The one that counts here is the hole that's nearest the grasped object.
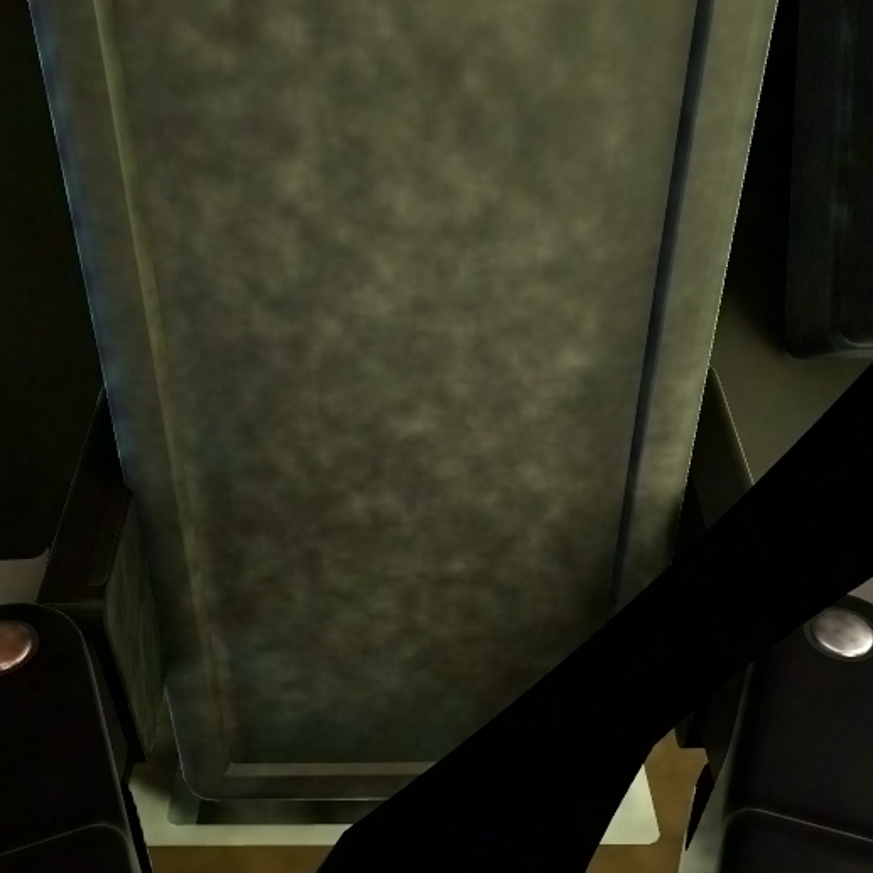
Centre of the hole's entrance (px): [391, 736]
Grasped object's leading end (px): [409, 721]
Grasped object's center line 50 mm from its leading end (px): [406, 362]
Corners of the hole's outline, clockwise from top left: [201, 660], [581, 661], [612, 824], [163, 825]
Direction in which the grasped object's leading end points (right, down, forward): [-0.02, 0.78, 0.63]
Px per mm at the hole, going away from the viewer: 5.5
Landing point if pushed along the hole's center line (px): [409, 738]
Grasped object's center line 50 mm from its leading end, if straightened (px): [413, 363]
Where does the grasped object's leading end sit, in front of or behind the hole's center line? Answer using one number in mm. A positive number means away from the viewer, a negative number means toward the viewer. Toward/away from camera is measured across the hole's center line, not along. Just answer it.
-0.5
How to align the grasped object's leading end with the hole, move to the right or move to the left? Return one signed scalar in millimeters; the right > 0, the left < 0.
-2.3
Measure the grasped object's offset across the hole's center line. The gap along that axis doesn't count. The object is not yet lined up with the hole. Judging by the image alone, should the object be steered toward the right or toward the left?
Toward the left
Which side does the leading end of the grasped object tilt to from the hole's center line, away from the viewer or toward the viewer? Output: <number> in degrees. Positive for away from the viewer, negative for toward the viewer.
0
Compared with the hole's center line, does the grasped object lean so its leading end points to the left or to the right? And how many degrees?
Right, 1°
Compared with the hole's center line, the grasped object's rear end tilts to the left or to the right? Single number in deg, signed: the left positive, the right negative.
1
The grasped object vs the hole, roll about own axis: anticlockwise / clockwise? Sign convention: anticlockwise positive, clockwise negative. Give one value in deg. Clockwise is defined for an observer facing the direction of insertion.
0
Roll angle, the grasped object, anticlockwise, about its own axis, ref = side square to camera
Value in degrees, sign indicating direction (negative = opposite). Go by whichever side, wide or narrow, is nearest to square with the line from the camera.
0
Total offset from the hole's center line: 2.3 mm
